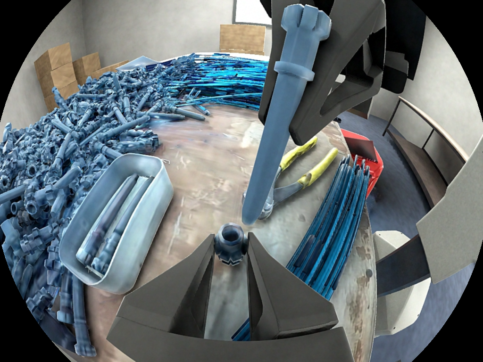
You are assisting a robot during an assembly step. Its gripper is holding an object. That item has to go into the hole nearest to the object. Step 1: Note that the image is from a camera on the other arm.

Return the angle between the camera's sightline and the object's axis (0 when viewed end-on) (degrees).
45.1°

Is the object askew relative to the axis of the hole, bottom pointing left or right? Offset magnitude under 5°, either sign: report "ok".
Left

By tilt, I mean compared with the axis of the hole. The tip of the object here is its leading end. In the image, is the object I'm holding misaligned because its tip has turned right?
No

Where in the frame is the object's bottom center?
(247, 221)

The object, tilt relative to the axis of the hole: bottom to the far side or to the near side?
Near side

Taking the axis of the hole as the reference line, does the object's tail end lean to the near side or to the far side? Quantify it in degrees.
Far side, 14.1°

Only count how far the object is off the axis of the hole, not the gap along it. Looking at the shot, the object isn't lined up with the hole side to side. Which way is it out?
Right

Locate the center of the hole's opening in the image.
(230, 233)

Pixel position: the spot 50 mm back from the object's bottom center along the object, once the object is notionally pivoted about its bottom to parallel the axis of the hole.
(261, 142)

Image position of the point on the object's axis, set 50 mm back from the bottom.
(276, 131)

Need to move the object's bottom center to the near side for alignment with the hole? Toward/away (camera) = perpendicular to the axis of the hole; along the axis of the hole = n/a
Yes

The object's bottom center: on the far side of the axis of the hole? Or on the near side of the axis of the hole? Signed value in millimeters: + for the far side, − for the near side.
4

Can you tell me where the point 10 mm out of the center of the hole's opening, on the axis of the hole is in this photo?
(231, 225)

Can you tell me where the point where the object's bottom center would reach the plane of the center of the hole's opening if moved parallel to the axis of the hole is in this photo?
(246, 228)
